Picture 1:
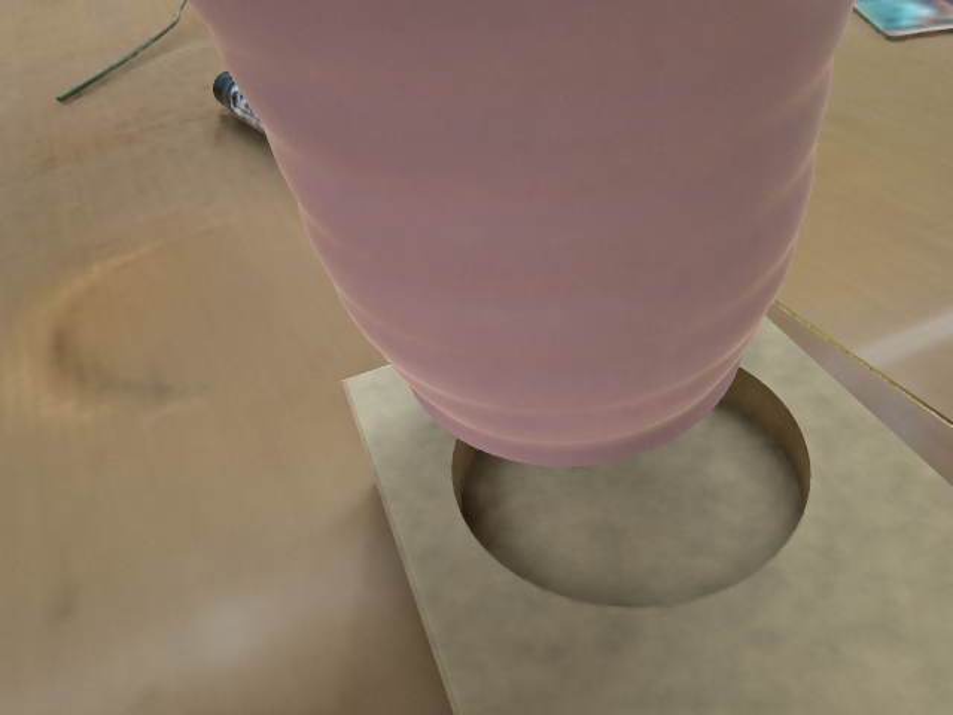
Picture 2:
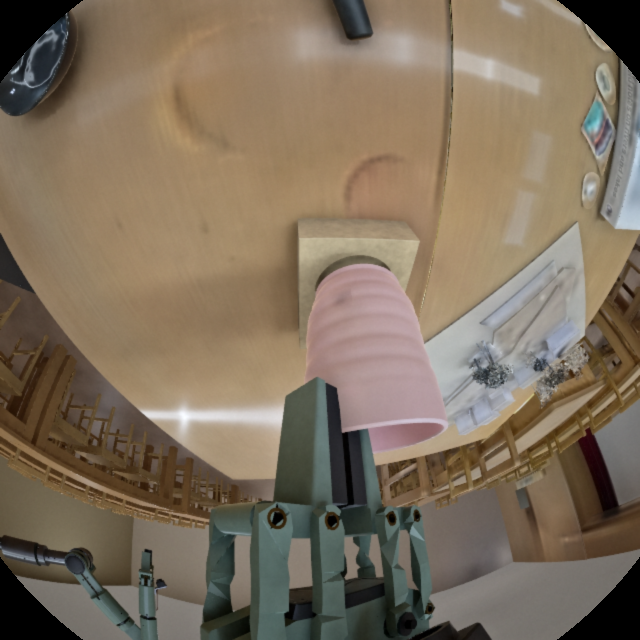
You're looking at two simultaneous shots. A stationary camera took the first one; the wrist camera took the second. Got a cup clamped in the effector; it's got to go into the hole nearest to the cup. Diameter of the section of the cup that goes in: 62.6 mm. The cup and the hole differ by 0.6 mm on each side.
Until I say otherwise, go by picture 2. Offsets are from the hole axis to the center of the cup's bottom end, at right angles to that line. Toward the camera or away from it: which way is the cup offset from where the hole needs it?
Toward
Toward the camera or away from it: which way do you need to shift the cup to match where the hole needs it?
Away
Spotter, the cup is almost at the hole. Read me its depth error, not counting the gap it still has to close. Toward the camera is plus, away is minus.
+13.6 mm
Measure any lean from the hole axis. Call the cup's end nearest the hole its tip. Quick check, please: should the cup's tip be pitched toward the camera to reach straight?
No
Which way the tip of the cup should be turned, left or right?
It should be turned to the left.
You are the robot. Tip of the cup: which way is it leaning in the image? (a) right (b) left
a
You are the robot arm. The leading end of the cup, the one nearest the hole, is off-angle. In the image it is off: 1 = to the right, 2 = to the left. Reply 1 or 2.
1
